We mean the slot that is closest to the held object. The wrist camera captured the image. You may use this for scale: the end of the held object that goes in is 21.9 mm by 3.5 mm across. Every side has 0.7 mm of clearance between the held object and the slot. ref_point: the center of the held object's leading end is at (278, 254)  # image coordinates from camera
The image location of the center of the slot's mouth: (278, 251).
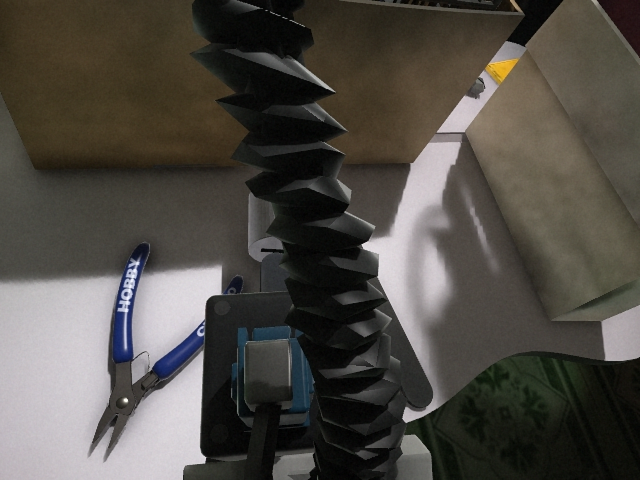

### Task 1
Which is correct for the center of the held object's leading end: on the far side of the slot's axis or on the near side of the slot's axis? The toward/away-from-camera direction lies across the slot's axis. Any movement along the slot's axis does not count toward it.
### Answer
Near side

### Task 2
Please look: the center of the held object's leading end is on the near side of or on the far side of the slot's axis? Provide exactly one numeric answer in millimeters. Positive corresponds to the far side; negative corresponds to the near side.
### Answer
-11.1

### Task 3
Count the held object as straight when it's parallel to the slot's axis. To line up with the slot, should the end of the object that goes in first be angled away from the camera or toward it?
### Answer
toward

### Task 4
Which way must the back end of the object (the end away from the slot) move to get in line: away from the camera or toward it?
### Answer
Away from the camera
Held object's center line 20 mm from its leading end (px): (278, 281)
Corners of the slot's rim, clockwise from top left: (261, 248), (297, 250), (295, 253), (260, 251)
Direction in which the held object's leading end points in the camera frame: [-0.08, -0.79, 0.61]
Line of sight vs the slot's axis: 62 degrees
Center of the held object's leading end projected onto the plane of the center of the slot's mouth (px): (277, 242)
